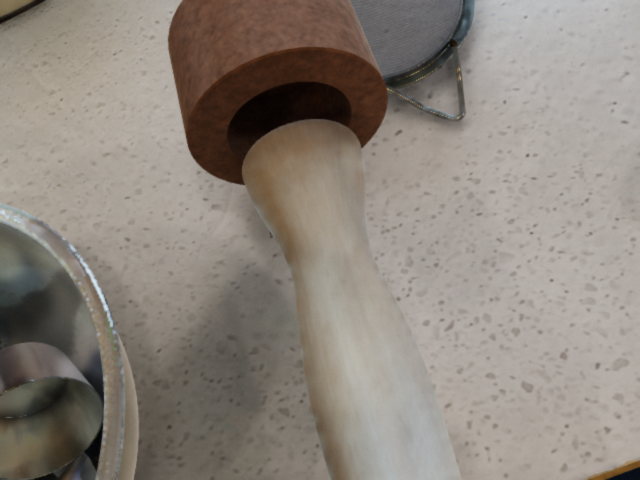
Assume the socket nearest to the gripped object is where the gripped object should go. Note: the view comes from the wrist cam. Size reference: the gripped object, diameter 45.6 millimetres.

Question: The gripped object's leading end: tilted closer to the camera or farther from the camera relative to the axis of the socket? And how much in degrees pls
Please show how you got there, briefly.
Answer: Leading end at (299, 157)
50 mm back along its center line: (333, 270)
If it were straight, that would be at (335, 274)
The difference has a component of 4.0 px closer to the camera
At about 1.13 px/mm, that's 4.0 / 1.13 = 3.5 mm
Its rear end leans asin(3.5 / 50) = 4° that way, so its leading end points farther from the camera
So: farther, 4°
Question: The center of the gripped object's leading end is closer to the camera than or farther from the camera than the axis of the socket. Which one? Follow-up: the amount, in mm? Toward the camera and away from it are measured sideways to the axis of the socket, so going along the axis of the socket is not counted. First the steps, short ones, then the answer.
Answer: Leading end at (299, 157), socket at (290, 128)
Gap along the axis ≈ 6.9 mm
Pushed straight in, it lands at (295, 143)
Its miss has a component of 16.0 px farther from the camera
Scale that way ≈ 1.62 px/mm
Offset = 16.0 / 1.62 = 9.9 mm
So: farther, 9.9 mm
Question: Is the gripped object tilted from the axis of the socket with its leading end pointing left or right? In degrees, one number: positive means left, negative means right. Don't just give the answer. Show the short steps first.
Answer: Leading end at (299, 157)
50 mm back along its center line: (333, 270)
If it were straight, that would be at (335, 274)
The difference has a component of 1.0 px left
At about 2.96 px/mm, that's 1.0 / 2.96 = 0.3 mm
Its rear end leans asin(0.3 / 50) = 0° that way
So: 0
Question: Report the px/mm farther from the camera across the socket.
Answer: 1.7
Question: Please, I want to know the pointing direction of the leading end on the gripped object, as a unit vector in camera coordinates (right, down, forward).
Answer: [-0.24, -0.83, 0.50]
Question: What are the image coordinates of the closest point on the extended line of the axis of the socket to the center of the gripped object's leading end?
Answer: (294, 142)
